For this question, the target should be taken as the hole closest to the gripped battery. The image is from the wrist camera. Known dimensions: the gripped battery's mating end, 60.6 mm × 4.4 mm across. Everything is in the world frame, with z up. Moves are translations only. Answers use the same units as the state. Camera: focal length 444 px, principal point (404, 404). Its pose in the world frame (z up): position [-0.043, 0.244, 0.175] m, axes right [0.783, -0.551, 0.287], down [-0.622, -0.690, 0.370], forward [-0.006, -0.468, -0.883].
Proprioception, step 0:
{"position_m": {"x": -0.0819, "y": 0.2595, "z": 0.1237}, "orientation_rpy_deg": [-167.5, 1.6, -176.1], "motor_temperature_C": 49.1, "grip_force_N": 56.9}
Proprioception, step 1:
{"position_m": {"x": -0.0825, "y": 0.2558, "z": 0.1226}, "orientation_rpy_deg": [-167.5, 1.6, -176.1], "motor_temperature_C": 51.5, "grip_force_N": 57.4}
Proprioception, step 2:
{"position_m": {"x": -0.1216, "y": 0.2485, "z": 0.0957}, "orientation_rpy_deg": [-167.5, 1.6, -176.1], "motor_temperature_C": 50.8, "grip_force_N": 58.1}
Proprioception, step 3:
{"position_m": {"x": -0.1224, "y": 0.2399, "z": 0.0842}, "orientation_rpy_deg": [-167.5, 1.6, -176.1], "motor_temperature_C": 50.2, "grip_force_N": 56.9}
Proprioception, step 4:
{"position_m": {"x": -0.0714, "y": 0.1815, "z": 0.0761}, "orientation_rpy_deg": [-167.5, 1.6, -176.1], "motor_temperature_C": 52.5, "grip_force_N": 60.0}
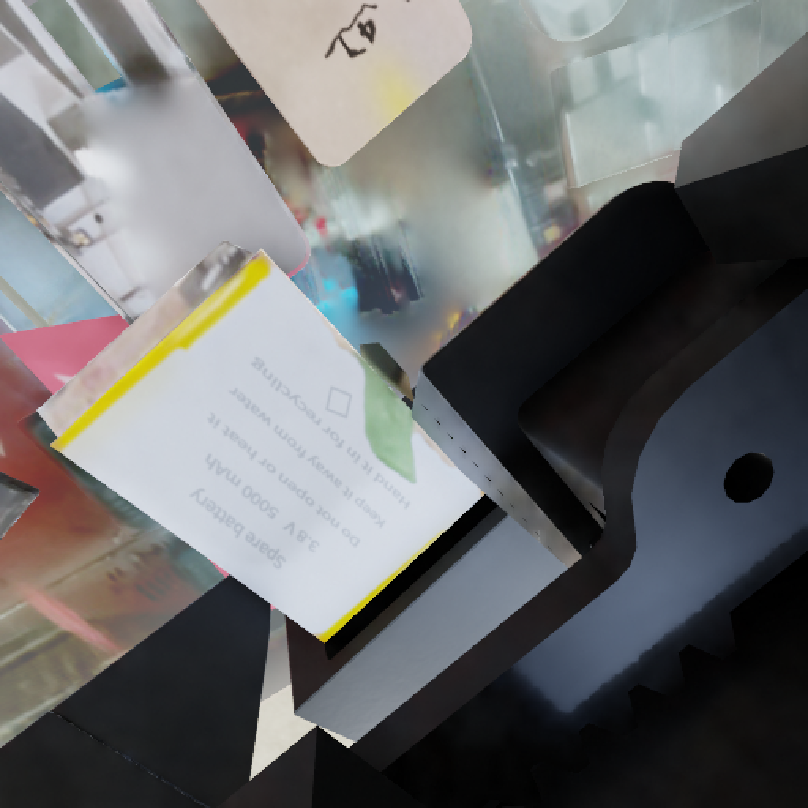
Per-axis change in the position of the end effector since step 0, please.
{"x": 0.0105, "y": -0.0780, "z": -0.0476}

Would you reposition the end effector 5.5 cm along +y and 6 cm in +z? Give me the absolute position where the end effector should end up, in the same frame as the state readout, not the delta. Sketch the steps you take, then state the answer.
Now at {"x": -0.0714, "y": 0.1815, "z": 0.0761}
Move by {"x": 0.0000, "y": 0.0550, "z": 0.0600}
x: -0.0714 + 0.0000 = -0.0714
y: 0.1815 + 0.0550 = 0.2365
z: 0.0761 + 0.0600 = 0.1361
Final answer: {"x": -0.0714, "y": 0.2365, "z": 0.1361}
